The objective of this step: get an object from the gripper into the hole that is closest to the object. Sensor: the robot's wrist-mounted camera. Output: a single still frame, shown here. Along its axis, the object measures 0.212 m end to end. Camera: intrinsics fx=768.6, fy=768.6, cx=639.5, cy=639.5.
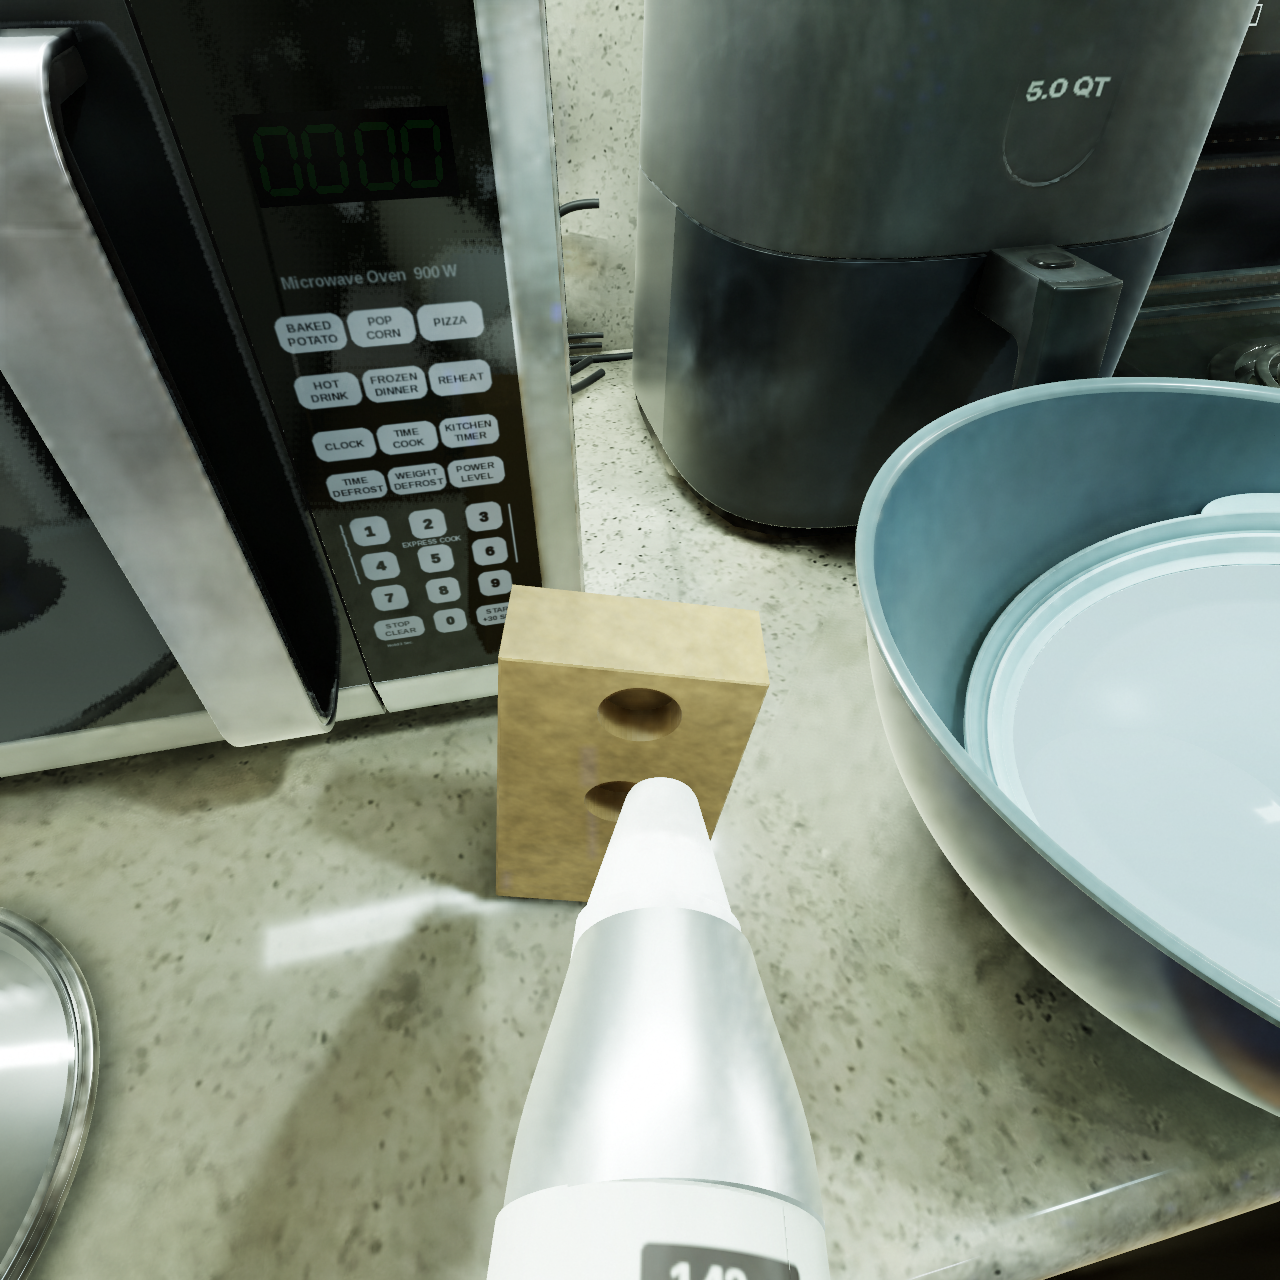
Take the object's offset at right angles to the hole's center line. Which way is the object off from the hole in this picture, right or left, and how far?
Right, 6 mm
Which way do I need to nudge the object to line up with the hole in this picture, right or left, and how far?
Left, 6 mm
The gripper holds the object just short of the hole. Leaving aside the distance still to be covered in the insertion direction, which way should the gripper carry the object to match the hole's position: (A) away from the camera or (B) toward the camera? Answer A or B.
B
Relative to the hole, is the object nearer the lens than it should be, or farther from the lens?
Farther
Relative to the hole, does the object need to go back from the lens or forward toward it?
Forward toward the lens, 4 mm.
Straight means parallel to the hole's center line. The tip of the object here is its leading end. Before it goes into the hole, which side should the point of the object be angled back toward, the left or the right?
It should be angled back toward the left.
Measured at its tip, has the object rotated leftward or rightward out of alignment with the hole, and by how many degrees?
Rightward, 2°
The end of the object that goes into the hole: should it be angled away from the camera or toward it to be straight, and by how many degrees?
Toward the camera, 6°
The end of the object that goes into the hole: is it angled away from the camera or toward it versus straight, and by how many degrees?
Away from the camera, 6°
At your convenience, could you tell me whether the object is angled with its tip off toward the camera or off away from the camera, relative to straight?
Away
